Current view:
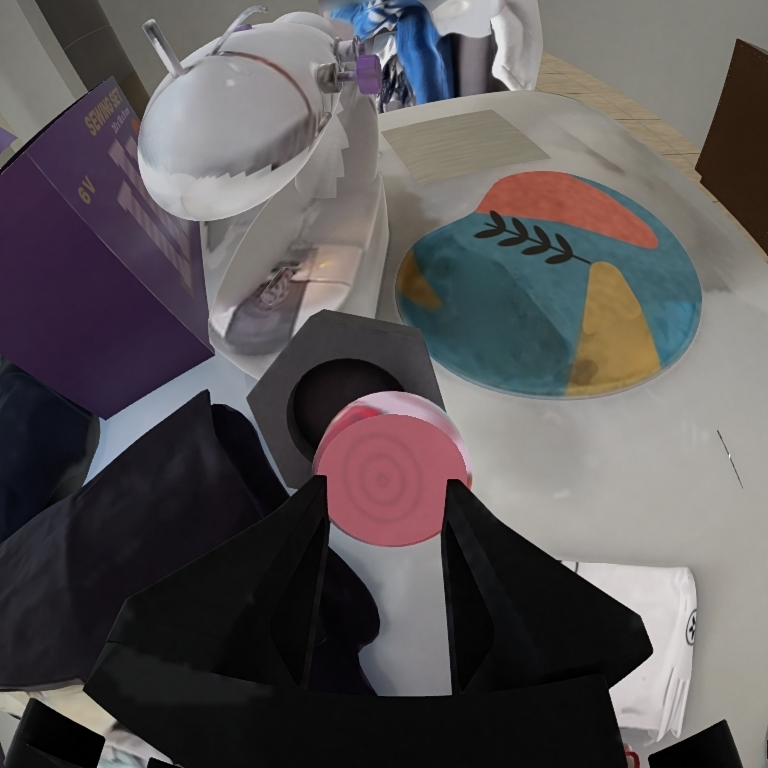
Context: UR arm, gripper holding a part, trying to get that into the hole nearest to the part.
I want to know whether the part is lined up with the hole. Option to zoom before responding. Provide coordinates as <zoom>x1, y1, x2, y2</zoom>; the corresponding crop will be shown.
<zoom>200, 250, 580, 630</zoom>
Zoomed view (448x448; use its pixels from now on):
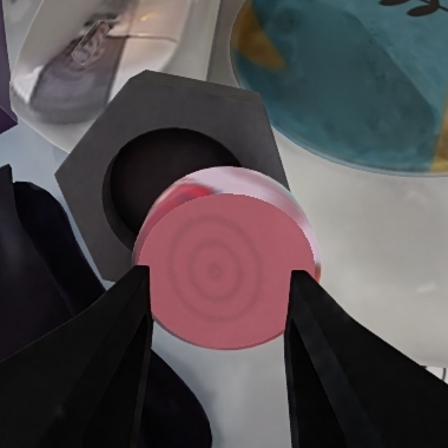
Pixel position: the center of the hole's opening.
(175, 201)
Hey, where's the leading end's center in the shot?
(226, 246)
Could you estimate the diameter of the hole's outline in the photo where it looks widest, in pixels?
150 px
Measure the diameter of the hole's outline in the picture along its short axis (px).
138 px
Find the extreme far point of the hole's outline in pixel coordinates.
(166, 266)
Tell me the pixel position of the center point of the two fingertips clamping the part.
(219, 279)
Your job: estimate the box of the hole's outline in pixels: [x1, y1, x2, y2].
[101, 127, 251, 267]
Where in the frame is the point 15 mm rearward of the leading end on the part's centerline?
(226, 271)
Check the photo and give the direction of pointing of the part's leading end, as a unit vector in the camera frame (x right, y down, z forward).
[0.02, -0.24, 0.97]
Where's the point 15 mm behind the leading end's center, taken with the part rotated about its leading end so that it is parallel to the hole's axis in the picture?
(225, 274)
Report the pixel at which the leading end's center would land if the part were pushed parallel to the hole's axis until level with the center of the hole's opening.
(227, 217)
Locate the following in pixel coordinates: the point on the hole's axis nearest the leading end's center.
(167, 228)
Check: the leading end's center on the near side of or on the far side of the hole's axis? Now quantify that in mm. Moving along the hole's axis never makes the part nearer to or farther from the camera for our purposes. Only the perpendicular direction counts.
Far side, 3 mm
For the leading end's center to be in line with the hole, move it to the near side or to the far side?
Near side
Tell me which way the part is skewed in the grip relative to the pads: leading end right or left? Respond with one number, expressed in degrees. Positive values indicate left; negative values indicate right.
0
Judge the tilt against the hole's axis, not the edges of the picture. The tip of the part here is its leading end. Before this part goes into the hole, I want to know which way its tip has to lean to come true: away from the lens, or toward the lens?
Toward the lens
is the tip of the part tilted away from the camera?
yes
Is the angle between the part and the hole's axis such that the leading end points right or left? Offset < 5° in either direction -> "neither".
neither
